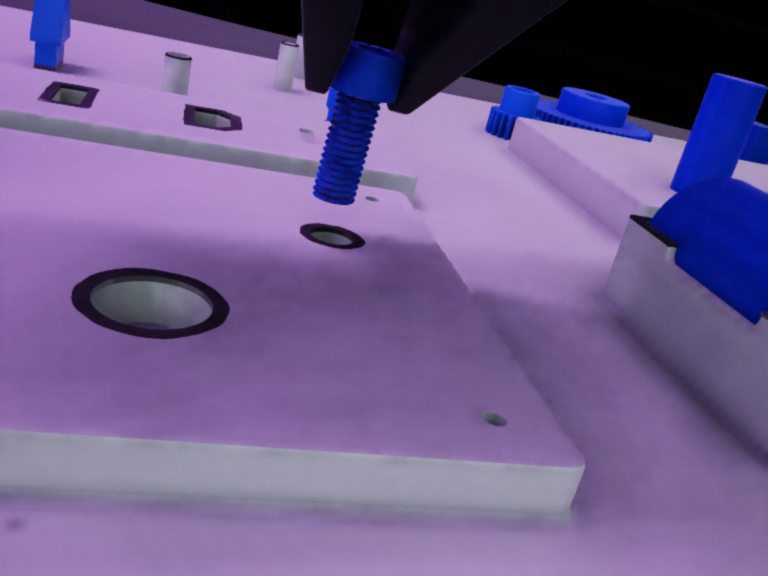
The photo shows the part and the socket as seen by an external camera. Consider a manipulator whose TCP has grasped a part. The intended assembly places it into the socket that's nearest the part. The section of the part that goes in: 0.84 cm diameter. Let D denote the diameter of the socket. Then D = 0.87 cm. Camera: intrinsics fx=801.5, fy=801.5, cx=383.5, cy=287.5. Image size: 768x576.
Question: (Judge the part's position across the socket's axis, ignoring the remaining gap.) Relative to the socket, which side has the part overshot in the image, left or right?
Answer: Left
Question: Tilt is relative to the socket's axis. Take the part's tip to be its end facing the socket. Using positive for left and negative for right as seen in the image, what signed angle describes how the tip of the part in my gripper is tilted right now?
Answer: 1.6°
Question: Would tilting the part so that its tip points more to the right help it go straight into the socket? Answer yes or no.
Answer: yes
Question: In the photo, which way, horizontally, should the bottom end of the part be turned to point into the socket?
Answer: Right
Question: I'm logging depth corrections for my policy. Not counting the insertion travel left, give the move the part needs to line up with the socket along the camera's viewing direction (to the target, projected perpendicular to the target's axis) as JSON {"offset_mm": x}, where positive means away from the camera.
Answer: {"offset_mm": 3}
